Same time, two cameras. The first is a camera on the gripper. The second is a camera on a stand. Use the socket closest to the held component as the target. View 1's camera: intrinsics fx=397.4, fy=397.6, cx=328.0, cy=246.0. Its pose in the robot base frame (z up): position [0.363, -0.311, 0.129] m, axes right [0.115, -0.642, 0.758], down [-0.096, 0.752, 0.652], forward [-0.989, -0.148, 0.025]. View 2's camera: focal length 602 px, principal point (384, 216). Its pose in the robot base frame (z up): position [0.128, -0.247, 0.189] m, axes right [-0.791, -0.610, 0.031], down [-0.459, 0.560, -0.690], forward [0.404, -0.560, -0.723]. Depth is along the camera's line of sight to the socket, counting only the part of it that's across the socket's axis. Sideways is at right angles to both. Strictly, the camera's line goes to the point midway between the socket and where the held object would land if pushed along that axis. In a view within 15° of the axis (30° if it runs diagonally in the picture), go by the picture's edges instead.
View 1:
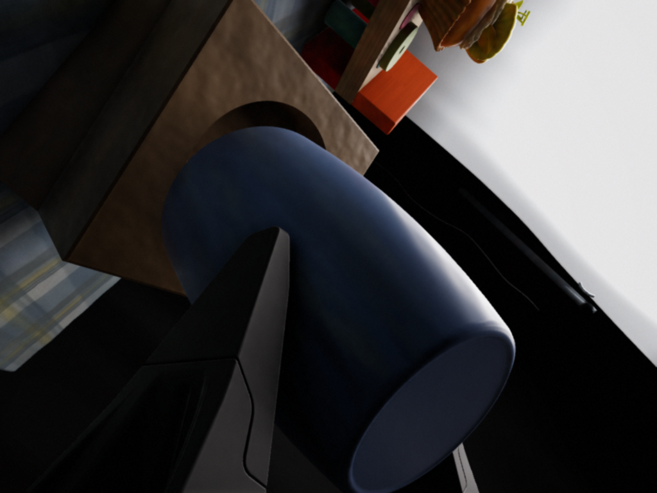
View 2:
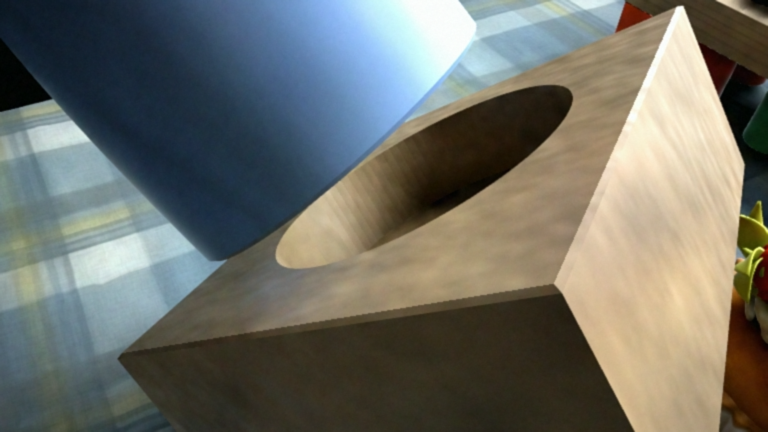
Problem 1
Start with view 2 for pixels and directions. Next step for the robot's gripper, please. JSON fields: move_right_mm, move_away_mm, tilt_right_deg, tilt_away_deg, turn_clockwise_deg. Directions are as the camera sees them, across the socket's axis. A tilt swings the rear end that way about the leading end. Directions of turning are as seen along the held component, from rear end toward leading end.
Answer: {"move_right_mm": 11.8, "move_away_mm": 4.6, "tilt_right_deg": 10, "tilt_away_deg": 0, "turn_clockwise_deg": 0}
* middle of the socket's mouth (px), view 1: (262, 190)
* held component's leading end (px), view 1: (258, 218)
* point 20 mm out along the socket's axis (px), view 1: (288, 206)
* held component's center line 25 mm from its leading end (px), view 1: (284, 247)
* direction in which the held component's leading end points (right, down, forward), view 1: [-0.51, -0.47, 0.72]
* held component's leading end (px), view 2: (339, 141)
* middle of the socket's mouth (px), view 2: (415, 169)
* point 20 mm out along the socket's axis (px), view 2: (373, 94)
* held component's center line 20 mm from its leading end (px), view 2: (278, 71)
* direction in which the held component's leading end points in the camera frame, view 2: [0.64, 0.72, 0.27]
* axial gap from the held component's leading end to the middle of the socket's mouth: 15.4 mm
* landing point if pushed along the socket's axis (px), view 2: (374, 198)
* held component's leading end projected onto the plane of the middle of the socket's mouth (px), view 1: (240, 205)
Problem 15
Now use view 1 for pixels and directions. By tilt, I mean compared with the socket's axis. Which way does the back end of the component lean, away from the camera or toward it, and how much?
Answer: Toward the camera, 8 degrees.
